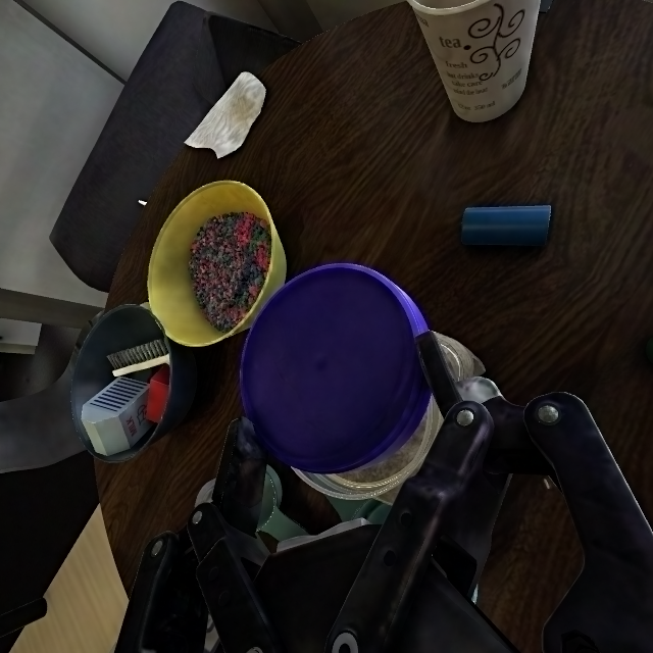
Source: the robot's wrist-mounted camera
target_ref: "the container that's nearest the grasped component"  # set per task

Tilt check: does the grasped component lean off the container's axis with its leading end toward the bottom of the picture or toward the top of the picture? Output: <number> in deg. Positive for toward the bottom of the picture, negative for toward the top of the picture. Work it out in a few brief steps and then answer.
Leading end at (335, 366)
10 mm back along its center line: (325, 362)
If it were straight, that would be at (326, 364)
The difference has a component of 2.1 px toward the top of the picture
At about 2.21 px/mm, that's 2.1 / 2.21 = 1.0 mm
Its back end leans asin(1.0 / 10) = 6° that way, so its leading end points toward the bottom of the picture
Final answer: 6

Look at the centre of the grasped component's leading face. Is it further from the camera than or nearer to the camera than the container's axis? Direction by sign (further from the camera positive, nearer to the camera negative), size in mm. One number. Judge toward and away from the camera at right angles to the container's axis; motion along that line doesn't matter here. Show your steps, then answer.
Leading end at (335, 366), container at (342, 404)
Gap along the axis ≈ 10.0 mm
Pushed straight on, it lands at (344, 367)
Its miss has a component of 1.9 px nearer to the camera
Scale that way ≈ 1.82 px/mm
Offset = 1.9 / 1.82 = 1.0 mm
Final answer: -1.0

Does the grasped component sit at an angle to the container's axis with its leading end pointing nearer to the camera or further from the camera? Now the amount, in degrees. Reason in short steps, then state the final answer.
Leading end at (335, 366)
10 mm back along its center line: (325, 362)
If it were straight, that would be at (326, 364)
The difference has a component of 0.8 px further from the camera
At about 1.95 px/mm, that's 0.8 / 1.95 = 0.4 mm
Its back end leans asin(0.4 / 10) = 2° that way, so its leading end points nearer to the camera
Final answer: Nearer, 2 degrees

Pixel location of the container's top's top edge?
(343, 315)

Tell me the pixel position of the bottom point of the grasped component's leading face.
(329, 471)

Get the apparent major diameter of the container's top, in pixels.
184 px

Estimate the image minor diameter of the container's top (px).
161 px

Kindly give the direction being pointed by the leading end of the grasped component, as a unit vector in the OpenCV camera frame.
[0.49, 0.24, 0.84]
